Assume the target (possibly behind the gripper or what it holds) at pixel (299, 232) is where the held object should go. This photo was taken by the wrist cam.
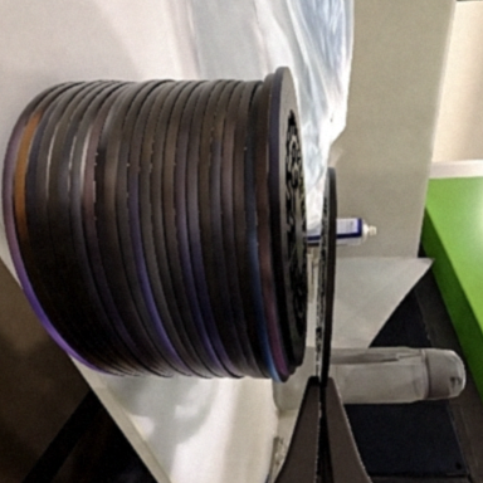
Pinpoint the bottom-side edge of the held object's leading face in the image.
[314, 398]
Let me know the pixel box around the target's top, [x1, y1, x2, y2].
[279, 66, 308, 366]
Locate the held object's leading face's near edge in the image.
[325, 306]
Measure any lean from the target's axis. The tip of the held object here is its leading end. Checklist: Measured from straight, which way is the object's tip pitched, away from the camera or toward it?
The tip is pitched 2.8° toward the camera.
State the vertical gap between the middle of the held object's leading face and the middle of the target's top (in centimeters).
0.69
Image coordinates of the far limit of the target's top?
[307, 241]
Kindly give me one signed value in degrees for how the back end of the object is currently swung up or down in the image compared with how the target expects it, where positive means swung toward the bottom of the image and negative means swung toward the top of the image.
+4.3°
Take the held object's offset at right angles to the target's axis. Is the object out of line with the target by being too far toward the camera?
No
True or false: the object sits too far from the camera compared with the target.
True
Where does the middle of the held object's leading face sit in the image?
[320, 291]
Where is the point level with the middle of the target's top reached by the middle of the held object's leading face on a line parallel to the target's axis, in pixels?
[304, 291]
